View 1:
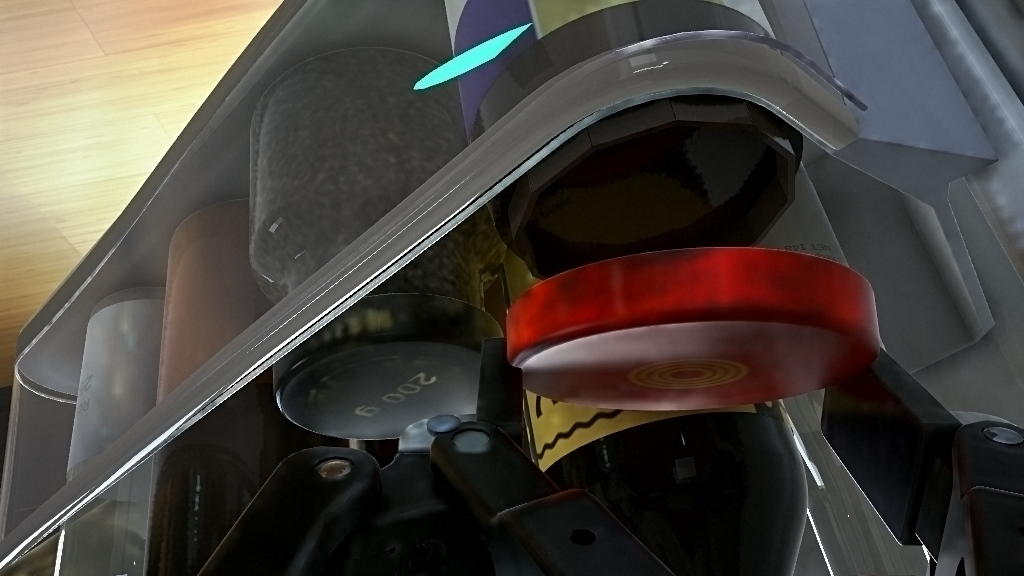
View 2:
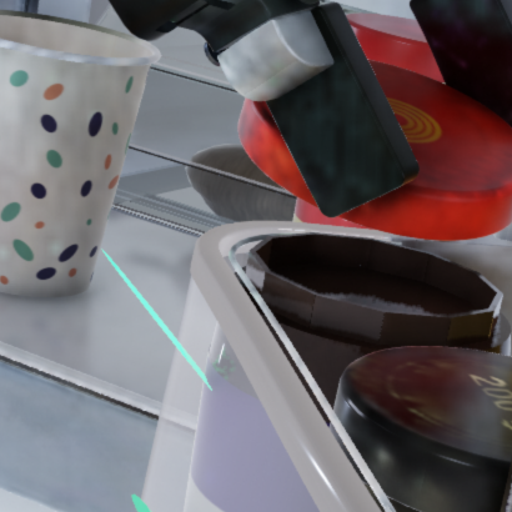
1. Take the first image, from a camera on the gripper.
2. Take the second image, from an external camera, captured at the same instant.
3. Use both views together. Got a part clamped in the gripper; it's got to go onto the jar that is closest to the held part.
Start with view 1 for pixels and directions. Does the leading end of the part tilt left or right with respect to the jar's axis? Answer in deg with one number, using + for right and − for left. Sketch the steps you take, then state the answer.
Leading end at (682, 315)
10 mm back along its center line: (687, 369)
If it were straight, that would be at (698, 364)
The difference has a component of 11.8 px left
At about 5.77 px/mm, that's 11.8 / 5.77 = 2.0 mm
Its rear end leans asin(2.0 / 10) = 12° that way, so its leading end points right
Answer: 12
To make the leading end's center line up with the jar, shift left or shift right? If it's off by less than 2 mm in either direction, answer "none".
none
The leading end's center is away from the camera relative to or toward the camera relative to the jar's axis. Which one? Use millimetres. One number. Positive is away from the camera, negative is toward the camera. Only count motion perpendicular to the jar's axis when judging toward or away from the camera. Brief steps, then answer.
View 1: leading end at (682, 315), jar at (656, 221)
View 2: leading end at (380, 163), jar at (378, 271)
Let g be the gap along the axis, d the offset away from view 1's camera, and s the offset to the right in view 1
s ≈ -0.4 mm
In view 1 it looks 17.7 mm out along the axis: 0.84 g + 0.54 d = 17.7
In view 2 it looks -4.5 mm across the axis (right is positive): 0.99 d + 0.12 s = -4.5
Solving: g = 24.0 mm, d = -4.5 mm
Answer: -4.5
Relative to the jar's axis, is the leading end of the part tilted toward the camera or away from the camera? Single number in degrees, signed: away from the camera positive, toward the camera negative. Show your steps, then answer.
Leading end at (682, 315)
10 mm back along its center line: (687, 369)
If it were straight, that would be at (698, 364)
The difference has a component of 2.8 px away from the camera
At about 2.21 px/mm, that's 2.8 / 2.21 = 1.3 mm
Its rear end leans asin(1.3 / 10) = 7° that way, so its leading end points toward the camera
Answer: -7
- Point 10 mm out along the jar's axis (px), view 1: (669, 262)
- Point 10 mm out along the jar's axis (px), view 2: (387, 228)
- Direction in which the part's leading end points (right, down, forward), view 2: [-0.29, 0.81, 0.51]
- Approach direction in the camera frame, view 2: [-0.21, 0.93, 0.31]
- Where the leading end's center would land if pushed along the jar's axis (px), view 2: (358, 266)
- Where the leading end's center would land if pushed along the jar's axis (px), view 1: (650, 210)
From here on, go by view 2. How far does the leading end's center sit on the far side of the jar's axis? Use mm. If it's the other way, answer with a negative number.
0.1
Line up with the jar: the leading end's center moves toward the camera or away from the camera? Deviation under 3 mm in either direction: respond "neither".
neither
